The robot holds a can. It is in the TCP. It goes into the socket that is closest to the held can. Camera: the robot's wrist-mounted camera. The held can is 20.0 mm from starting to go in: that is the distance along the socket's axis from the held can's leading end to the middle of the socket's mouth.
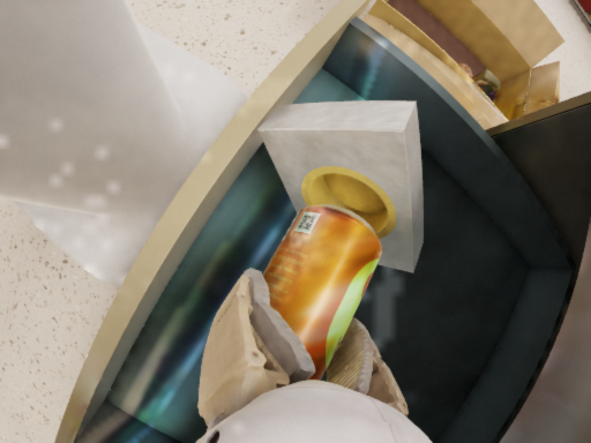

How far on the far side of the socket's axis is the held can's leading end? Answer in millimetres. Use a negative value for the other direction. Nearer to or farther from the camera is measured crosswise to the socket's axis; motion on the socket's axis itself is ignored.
-7.4
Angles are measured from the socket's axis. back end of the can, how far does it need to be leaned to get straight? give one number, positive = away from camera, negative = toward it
-11°
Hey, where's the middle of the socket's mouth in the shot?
(346, 207)
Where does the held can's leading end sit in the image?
(344, 223)
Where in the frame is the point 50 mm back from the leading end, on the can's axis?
(312, 286)
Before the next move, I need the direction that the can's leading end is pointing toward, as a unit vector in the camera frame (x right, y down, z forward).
[0.47, -0.82, 0.32]
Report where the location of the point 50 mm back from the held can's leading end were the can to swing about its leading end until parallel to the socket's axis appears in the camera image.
(312, 281)
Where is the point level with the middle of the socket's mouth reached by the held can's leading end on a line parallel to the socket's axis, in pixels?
(354, 204)
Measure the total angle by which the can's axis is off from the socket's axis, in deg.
11°
